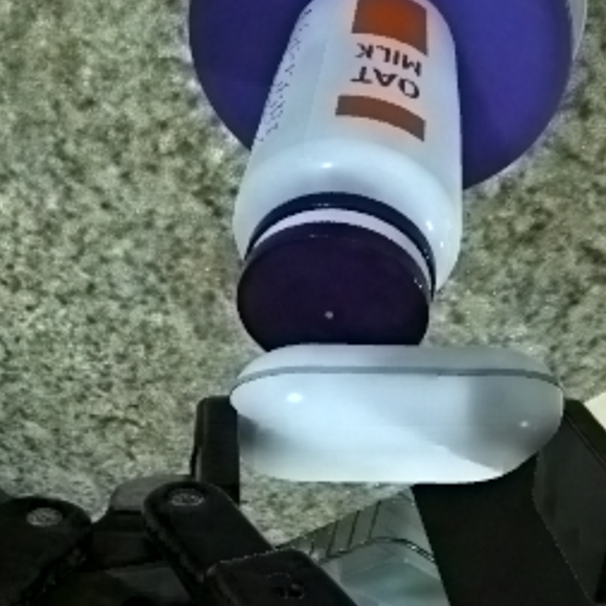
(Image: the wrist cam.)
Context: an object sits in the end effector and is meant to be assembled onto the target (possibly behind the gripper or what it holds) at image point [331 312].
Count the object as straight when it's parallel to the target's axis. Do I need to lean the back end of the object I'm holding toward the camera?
Yes.
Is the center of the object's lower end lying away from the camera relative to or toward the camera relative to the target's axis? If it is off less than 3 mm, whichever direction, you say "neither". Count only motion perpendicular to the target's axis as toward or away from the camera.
neither
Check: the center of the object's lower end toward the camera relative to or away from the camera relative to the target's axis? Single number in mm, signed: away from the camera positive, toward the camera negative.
-0.2
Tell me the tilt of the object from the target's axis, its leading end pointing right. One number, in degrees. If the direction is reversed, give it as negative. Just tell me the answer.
-8.3
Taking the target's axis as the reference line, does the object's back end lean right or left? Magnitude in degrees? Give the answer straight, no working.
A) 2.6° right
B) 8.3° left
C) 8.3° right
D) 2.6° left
C
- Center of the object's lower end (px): (391, 371)
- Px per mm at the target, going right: 5.1
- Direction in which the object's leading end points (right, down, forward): [0.04, -0.93, 0.37]
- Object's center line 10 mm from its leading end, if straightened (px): (386, 412)
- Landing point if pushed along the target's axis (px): (396, 320)
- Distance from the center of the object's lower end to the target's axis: 12.9 mm
